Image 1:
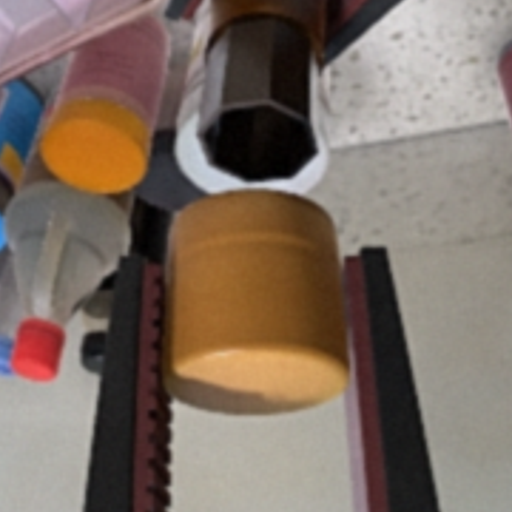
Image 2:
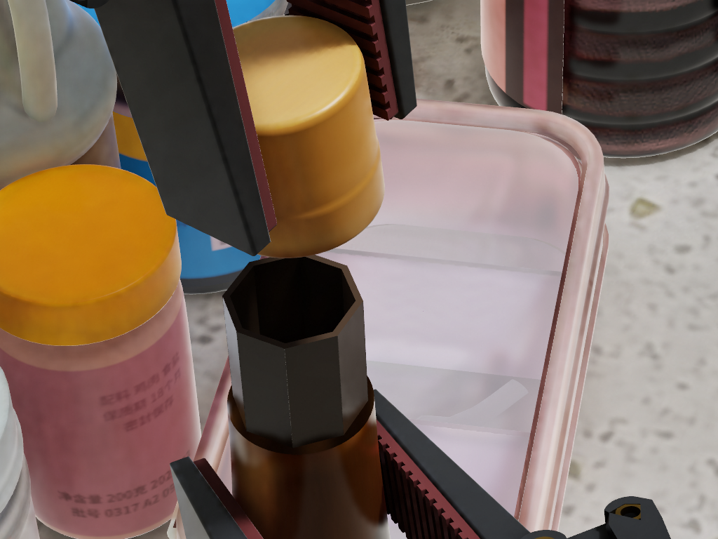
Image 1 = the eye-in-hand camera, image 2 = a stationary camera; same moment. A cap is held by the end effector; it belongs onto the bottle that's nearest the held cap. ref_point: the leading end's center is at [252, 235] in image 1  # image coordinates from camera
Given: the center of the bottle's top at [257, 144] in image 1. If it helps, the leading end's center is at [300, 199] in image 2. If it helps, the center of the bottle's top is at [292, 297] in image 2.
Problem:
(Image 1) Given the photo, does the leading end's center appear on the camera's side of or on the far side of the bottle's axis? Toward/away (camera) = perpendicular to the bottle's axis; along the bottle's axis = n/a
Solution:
camera's side
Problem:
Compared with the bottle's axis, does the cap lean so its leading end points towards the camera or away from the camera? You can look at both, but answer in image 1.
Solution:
towards
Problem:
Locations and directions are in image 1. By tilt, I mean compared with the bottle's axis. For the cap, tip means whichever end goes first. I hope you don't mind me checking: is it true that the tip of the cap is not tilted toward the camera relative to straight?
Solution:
No
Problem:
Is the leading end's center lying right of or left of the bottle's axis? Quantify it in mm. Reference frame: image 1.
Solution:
0.3 mm right
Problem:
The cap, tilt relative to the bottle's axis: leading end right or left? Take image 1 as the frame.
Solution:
left
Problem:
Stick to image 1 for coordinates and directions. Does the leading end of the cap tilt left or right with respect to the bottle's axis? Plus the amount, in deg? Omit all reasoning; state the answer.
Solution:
5° left
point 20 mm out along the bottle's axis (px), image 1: [252, 213]
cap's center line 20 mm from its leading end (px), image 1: [255, 327]
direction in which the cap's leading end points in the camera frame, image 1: [-0.05, -0.77, 0.63]
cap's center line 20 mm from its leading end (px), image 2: [282, 120]
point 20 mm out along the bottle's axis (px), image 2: [286, 223]
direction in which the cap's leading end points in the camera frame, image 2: [0.14, 0.71, 0.68]
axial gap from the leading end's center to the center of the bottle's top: 29.3 mm
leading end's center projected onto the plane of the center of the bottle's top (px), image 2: [308, 309]
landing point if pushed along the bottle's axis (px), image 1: [260, 129]
